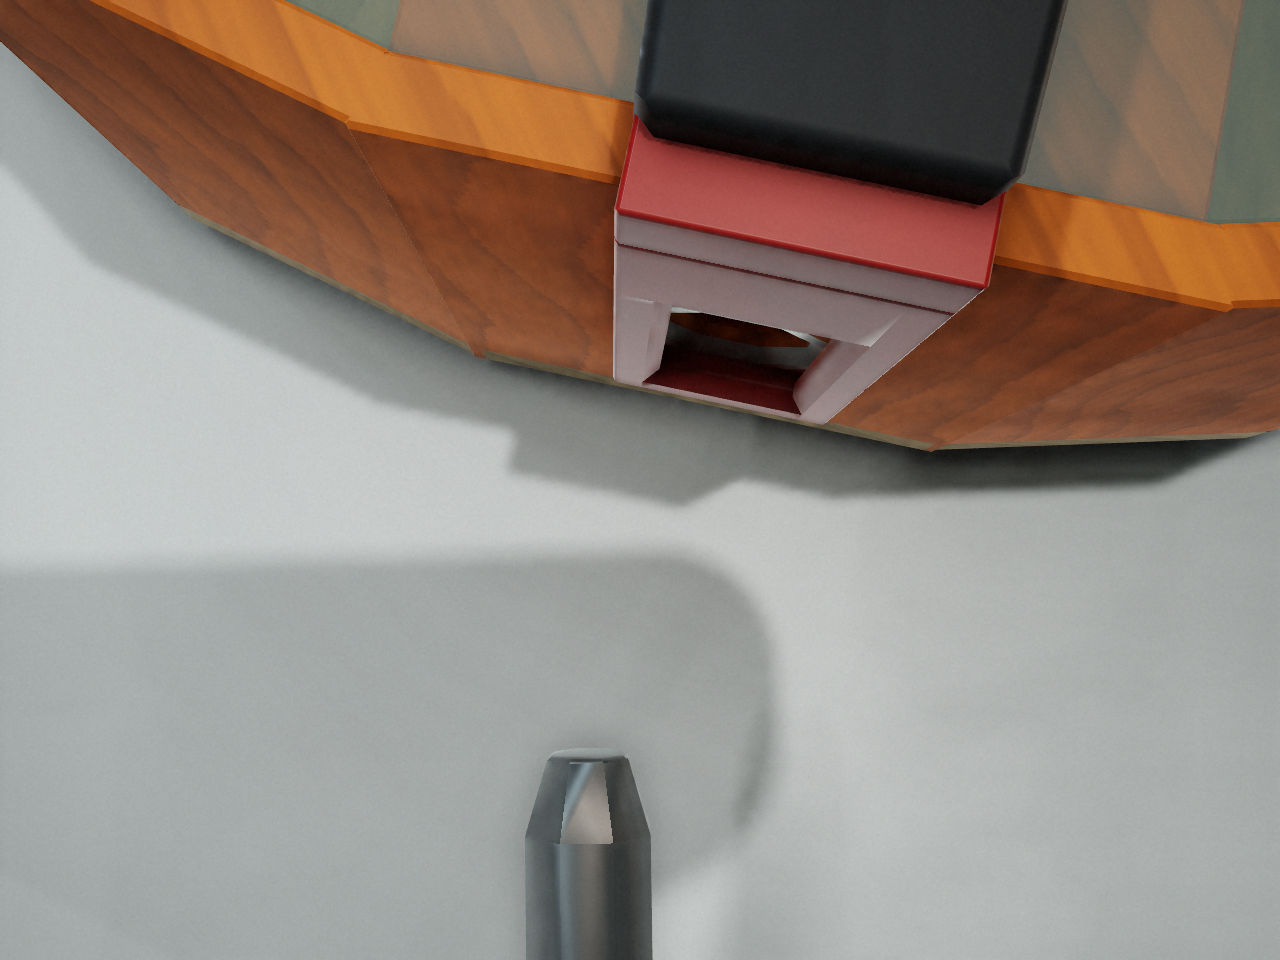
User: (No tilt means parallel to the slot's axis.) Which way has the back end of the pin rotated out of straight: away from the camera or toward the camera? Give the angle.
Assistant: Away from the camera, 2°

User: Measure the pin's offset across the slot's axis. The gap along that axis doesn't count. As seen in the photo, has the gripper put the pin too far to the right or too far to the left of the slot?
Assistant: It has put it too far to the left.

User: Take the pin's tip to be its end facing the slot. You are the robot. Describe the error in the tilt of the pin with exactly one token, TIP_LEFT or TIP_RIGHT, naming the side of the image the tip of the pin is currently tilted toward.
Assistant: TIP_LEFT

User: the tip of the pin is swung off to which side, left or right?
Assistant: left

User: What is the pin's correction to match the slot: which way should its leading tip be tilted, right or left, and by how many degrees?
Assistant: Right, 12 degrees

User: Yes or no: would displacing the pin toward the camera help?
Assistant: Yes
